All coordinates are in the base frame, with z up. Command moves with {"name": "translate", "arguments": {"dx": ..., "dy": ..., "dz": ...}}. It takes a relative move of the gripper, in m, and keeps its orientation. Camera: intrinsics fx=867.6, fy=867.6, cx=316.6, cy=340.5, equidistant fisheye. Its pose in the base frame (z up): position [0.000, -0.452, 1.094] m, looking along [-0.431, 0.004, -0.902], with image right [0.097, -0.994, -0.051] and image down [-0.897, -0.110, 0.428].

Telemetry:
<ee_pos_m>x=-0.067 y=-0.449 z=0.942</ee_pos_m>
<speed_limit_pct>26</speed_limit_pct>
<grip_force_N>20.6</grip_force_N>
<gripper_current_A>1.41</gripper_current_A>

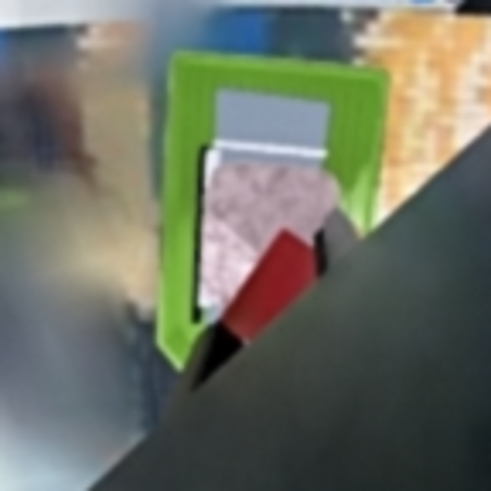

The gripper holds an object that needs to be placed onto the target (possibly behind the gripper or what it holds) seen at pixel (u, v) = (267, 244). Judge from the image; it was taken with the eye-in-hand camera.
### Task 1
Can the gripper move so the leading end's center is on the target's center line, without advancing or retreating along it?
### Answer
{"name": "translate", "arguments": {"dx": 0.000, "dy": 0.010, "dz": 0.000}}
